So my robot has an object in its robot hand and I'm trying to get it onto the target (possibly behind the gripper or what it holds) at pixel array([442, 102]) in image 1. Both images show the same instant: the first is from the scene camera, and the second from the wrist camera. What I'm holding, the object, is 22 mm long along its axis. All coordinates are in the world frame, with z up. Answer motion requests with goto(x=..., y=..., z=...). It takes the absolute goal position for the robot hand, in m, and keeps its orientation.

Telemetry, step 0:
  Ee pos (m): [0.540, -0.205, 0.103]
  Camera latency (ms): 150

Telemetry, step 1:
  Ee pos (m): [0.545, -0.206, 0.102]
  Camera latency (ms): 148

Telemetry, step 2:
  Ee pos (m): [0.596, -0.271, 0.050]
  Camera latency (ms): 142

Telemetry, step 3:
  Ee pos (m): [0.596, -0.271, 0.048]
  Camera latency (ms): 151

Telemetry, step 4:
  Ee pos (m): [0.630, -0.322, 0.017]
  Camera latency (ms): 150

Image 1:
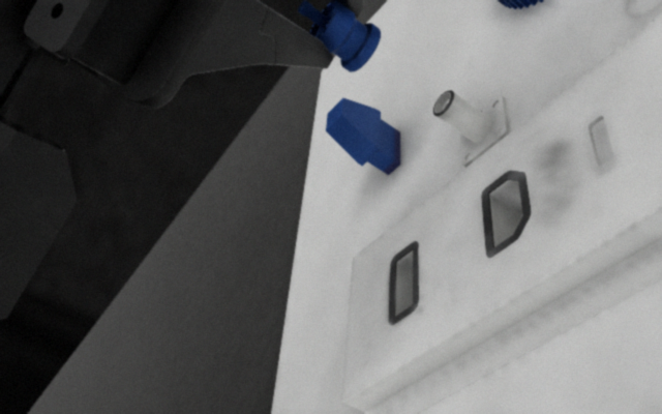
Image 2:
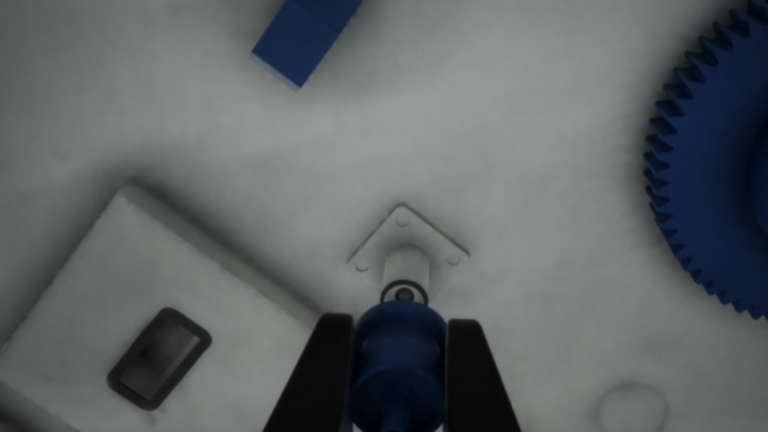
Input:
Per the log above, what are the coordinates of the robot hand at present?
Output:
[0.630, -0.322, 0.017]
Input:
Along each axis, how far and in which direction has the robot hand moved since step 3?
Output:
[0.034, -0.051, -0.031]
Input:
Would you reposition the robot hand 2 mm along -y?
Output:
goto(x=0.630, y=-0.324, z=0.017)
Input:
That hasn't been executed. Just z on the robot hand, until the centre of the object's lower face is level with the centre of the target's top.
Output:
goto(x=0.630, y=-0.322, z=-0.008)
